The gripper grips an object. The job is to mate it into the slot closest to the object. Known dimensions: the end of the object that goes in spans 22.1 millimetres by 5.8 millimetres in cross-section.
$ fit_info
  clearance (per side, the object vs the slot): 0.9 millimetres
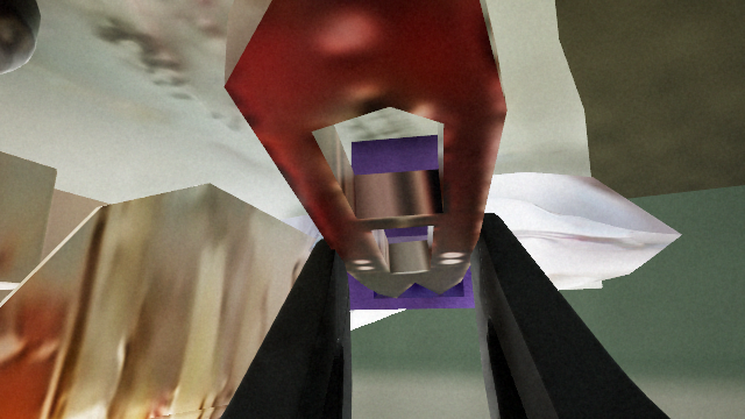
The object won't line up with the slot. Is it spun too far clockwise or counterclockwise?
It's spun 3° too far counterclockwise.
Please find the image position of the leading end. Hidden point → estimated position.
(416, 285)
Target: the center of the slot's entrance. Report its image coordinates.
(417, 283)
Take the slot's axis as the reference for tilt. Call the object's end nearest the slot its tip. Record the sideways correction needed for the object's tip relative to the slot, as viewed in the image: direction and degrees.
Right, 3°
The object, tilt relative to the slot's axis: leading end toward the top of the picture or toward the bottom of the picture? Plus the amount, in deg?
down, 22°
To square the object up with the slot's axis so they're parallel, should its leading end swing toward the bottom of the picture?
no
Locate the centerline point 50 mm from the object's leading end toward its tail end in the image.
(405, 231)
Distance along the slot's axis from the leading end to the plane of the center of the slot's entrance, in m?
Unclear from nearly end-on: roughly 0.0010 to 0.0150 m. A look from the side would settle it.
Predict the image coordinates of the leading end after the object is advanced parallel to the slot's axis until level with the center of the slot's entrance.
(417, 282)
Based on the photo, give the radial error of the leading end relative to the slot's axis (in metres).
0.0002 m
